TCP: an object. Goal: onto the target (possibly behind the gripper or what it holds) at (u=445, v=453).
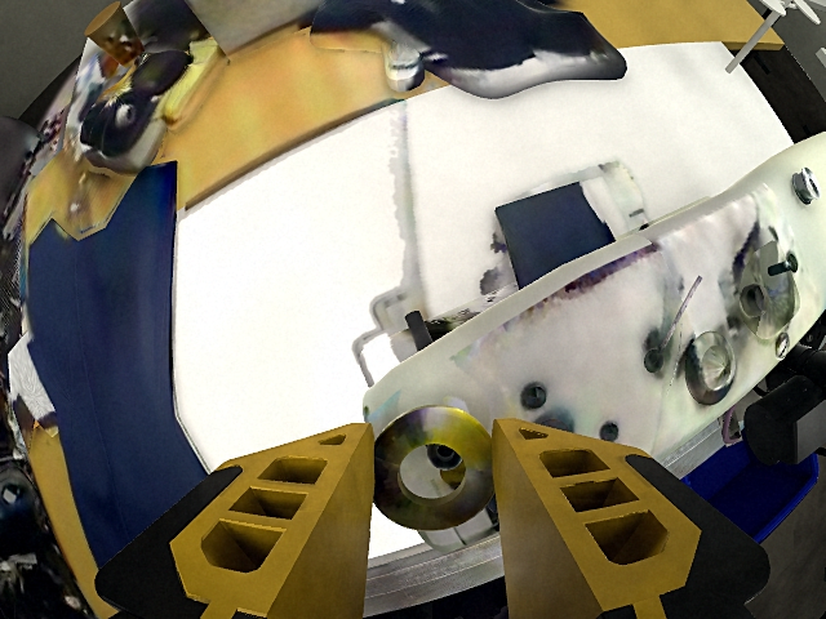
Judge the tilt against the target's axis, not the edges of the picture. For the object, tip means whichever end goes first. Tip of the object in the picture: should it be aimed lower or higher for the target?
lower
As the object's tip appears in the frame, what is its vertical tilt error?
Tip tilted up
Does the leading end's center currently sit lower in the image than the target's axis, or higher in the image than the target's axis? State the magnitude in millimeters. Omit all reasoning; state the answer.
lower, 1.6 mm
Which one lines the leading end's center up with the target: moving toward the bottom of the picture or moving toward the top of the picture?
up
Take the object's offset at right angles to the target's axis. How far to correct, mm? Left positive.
-4.2 mm
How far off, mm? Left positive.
4.2 mm
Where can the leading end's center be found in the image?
(431,468)
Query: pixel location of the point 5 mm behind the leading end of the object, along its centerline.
(431,475)
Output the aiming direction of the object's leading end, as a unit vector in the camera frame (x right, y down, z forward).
[0.05, 0.06, 1.00]
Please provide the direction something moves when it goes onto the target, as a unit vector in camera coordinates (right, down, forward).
[0.07, 0.14, 0.99]
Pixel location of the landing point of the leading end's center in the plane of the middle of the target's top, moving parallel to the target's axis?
(431,458)
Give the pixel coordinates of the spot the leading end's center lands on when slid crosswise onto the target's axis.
(446,462)
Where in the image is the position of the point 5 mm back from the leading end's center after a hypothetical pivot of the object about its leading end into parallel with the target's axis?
(430,473)
